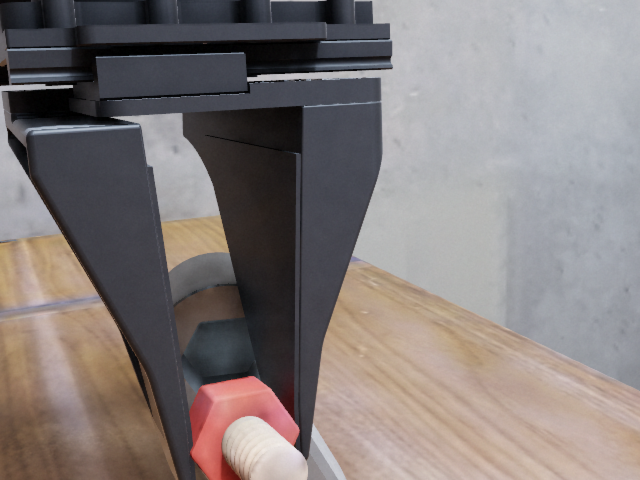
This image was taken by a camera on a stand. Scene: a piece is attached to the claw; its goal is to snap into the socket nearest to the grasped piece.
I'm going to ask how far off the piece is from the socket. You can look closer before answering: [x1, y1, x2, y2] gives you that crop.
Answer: [110, 210, 380, 480]
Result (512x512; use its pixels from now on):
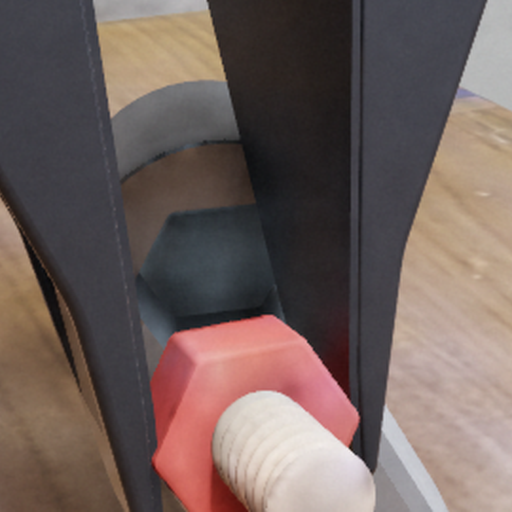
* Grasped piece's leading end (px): (228, 408)
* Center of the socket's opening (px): (224, 287)
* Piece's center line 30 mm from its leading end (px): (313, 496)
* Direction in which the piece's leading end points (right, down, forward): [-0.40, -0.08, 0.91]
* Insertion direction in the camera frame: [-0.20, -0.21, 0.96]
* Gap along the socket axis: 32 mm
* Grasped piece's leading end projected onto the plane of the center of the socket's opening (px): (207, 310)
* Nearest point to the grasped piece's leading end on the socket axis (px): (247, 381)
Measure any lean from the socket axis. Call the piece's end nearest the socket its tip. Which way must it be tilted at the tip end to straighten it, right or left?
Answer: right
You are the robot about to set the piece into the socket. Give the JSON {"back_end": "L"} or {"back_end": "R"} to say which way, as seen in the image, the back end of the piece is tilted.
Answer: {"back_end": "R"}
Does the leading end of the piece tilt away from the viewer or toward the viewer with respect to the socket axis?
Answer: Away
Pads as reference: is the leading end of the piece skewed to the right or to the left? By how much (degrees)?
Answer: 0°
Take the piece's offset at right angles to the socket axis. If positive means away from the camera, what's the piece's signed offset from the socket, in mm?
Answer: +3 mm
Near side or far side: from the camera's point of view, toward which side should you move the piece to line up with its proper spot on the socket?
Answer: Near side
